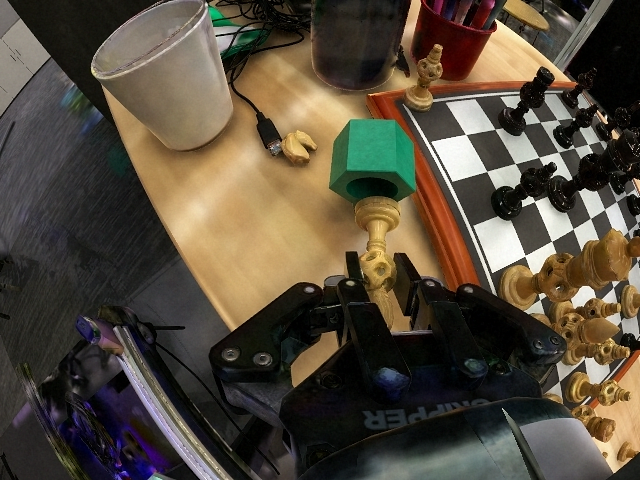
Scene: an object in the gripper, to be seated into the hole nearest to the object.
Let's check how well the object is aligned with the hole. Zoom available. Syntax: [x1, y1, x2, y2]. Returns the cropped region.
[280, 130, 500, 350]
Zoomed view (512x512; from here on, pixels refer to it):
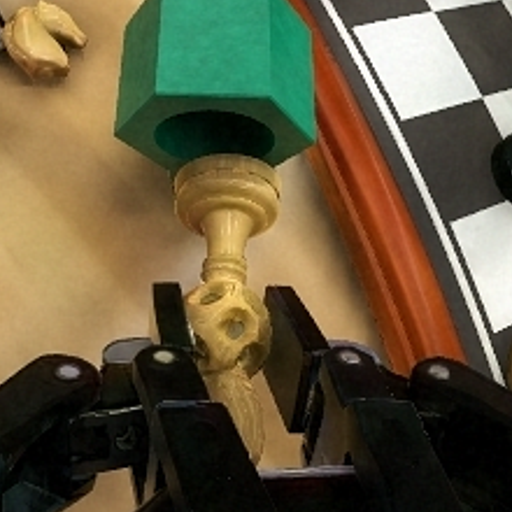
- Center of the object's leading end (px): (227, 186)
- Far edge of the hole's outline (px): (214, 164)
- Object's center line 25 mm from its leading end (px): (225, 264)
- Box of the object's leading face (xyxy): [174, 153, 281, 214]
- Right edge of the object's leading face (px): (281, 188)
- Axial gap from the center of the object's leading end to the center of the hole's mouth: 3.7 mm
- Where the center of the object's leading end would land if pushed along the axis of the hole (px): (228, 174)
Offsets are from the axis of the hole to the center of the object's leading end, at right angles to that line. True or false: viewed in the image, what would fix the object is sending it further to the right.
False
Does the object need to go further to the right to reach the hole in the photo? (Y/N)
N
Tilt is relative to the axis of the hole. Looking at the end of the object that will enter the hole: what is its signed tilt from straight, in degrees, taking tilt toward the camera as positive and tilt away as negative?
-12°
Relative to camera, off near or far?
Far
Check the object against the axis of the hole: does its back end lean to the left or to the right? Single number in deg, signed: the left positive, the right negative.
-1
